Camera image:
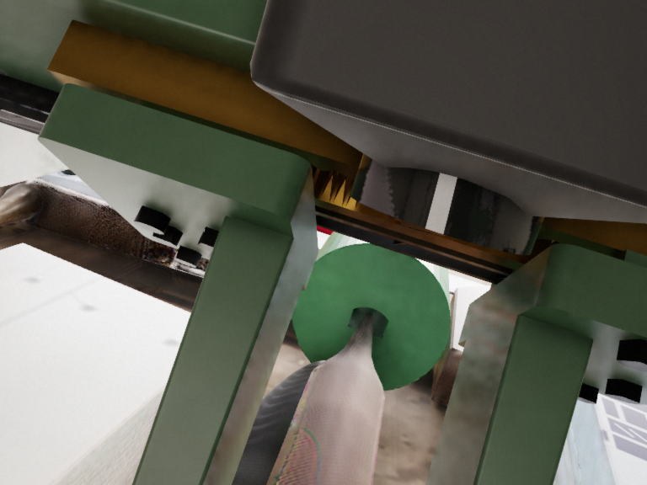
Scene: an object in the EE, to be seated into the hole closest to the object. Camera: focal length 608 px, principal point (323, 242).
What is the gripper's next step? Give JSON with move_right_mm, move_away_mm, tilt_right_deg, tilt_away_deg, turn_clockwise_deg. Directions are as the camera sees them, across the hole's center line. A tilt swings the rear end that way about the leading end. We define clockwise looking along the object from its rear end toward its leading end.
{"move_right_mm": 0.2, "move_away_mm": 1.6, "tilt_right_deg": 0, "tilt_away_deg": 0, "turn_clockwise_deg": 0}
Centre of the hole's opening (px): (369, 320)
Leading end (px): (369, 317)
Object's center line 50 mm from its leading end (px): (349, 383)
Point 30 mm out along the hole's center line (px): (358, 356)
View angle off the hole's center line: 24°
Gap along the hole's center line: 1 mm
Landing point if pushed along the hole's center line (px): (369, 316)
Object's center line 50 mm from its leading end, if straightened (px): (350, 383)
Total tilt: 0°
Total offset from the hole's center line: 2 mm
